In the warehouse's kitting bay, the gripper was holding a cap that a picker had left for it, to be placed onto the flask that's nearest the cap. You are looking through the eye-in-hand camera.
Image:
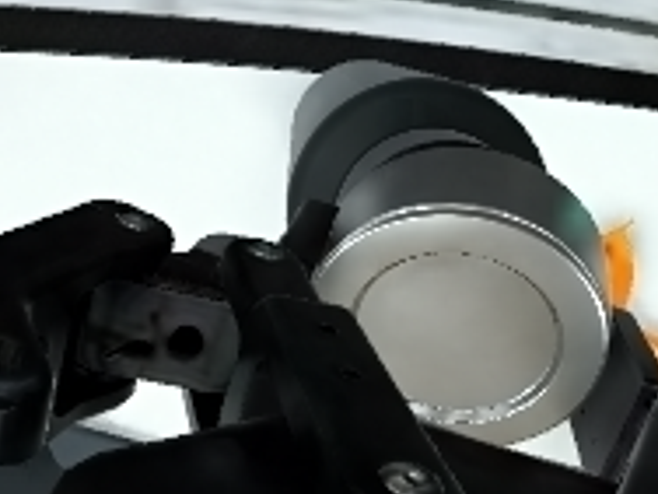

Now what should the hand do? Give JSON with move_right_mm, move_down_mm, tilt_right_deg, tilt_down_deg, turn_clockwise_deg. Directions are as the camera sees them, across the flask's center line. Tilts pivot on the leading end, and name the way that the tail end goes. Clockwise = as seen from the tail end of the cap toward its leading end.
{"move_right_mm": 0.2, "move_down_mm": 0.3, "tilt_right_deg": 15, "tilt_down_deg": -20, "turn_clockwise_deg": 0}
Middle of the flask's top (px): [447, 249]
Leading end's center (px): [464, 273]
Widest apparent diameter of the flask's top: 218 px
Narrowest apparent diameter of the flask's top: 209 px
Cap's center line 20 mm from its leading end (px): [455, 337]
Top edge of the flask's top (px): [445, 139]
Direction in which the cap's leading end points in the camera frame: [0.04, -0.54, 0.84]

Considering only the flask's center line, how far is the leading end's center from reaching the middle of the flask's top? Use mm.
Can't tell exactly at this size: probably 6 to 26 mm. A closer look would help.
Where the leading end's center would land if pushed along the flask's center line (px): [446, 248]
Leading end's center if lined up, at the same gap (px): [465, 274]
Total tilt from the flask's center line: 25°
